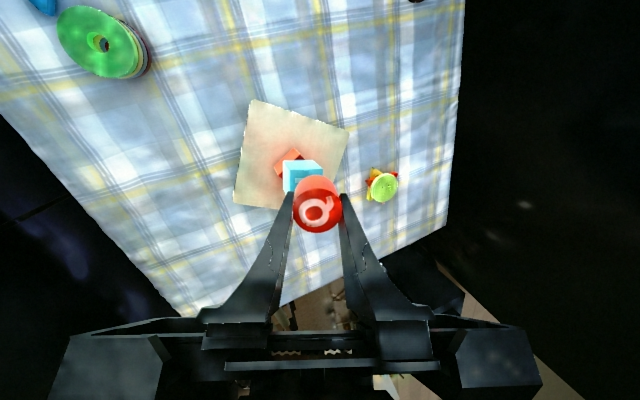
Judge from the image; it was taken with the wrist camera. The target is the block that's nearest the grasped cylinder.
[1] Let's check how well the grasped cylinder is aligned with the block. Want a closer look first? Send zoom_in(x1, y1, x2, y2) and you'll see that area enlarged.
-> zoom_in(260, 140, 360, 240)
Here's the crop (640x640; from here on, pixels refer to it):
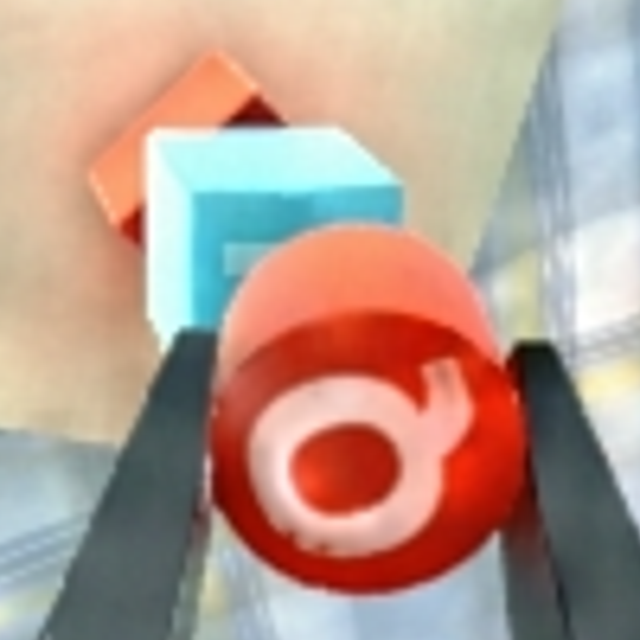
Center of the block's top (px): (296, 294)
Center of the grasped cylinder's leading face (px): (356, 351)
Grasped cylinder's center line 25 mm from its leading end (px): (366, 446)
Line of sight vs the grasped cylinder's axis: 22°
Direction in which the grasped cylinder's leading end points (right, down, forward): [-0.06, -0.39, 0.92]
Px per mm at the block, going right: 7.4
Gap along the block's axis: 26.9 mm
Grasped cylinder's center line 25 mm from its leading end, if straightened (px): (432, 449)
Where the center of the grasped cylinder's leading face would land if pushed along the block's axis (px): (294, 272)
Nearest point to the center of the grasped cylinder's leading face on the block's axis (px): (357, 375)
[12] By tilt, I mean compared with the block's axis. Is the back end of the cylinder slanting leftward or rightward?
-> It slants leftward.
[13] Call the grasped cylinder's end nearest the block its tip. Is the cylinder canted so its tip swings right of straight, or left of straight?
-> Right
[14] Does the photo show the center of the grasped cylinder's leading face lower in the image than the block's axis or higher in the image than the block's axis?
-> Higher
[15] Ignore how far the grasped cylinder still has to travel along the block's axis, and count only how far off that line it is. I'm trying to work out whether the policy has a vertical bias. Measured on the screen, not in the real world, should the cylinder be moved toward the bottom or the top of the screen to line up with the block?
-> Bottom
